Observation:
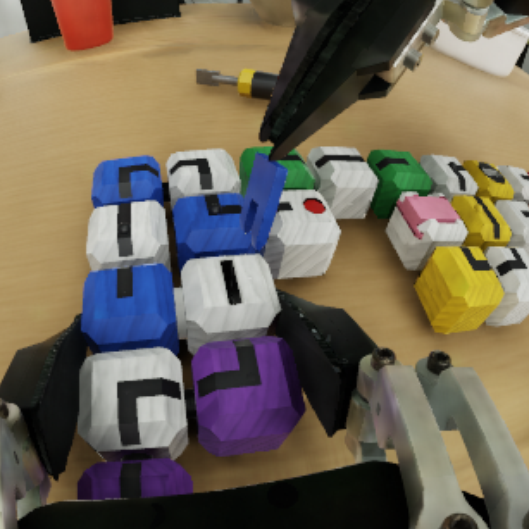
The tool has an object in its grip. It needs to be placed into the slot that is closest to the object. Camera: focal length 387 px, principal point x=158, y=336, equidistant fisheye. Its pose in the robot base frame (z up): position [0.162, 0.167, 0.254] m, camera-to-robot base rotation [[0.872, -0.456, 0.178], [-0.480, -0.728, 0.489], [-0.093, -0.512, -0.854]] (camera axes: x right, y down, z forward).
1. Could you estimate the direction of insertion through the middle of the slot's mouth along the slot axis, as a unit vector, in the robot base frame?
[0.00, 0.00, -1.00]
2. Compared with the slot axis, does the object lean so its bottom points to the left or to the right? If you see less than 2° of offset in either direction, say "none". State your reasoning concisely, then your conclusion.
Bottom at x=249, y=239
20 mm back along its center line: x=269, y=168
If it were straight, that would be at x=256, y=179
The difference has a component of 13.2 px to the right
At about 4.17 px/mm, that's 13.2 / 4.17 = 3.2 mm
Its top leans asin(3.2 / 20) = 9° that way, so its bottom points to the left
Answer: Left
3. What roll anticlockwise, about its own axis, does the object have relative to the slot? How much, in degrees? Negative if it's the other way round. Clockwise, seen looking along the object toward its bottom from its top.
1
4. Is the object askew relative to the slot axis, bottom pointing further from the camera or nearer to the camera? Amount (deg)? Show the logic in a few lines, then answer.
If it were straight, the object would be seen about 46° from end-on
It's seen about 69° from end-on
Its top leans 69 - 46 = 23° further from the camera, so its bottom points nearer to the camera
Answer: 23° nearer
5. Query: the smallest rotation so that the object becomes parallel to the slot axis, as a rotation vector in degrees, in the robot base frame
[11, -22, 0]
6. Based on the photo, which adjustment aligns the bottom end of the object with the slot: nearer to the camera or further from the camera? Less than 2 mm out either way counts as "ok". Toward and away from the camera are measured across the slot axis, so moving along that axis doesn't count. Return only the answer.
ok
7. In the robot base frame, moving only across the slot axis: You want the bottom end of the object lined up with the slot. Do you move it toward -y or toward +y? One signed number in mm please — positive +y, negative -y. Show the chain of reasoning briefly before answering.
Move to the right ≈ -4.1 mm, along [0.76, -0.65, 0.00]
Move further from the camera ≈ -1.0 mm, along [0.65, 0.76, 0.00]
y: -4.1 × -0.65 + -1.0 × 0.76 = 1.9 mm
Answer: 1.9
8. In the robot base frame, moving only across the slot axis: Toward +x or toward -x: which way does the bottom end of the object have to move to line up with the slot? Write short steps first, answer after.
Move to the right ≈ -4.1 mm, along [0.76, -0.65, 0.00]
Move further from the camera ≈ -1.0 mm, along [0.65, 0.76, 0.00]
x: -4.1 × 0.76 + -1.0 × 0.65 = -3.8 mm
Answer: -x
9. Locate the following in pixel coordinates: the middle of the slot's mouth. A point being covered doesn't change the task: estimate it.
x=230, y=280
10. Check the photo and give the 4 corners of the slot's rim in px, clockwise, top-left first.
x=220, y=259, x=232, y=258, x=242, y=302, x=229, y=303
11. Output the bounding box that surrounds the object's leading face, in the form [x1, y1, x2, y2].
[238, 227, 262, 252]
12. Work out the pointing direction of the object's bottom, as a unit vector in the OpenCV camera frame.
[-0.15, 0.78, 0.61]
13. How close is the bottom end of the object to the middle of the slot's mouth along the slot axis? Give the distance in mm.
17.0 mm
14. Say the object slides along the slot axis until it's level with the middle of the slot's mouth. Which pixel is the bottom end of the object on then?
x=244, y=279
